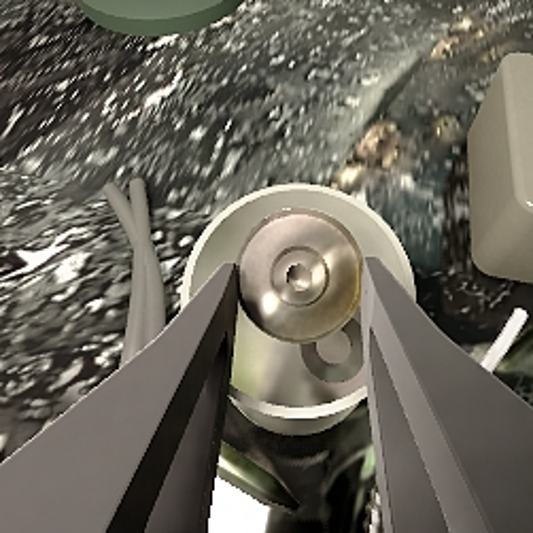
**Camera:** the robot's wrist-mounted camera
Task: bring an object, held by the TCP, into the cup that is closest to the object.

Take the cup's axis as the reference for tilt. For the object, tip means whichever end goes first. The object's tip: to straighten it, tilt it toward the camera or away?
Toward, by 33°.
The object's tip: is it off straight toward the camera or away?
Away, by 33°.
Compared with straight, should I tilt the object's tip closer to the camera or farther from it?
Closer to the camera.
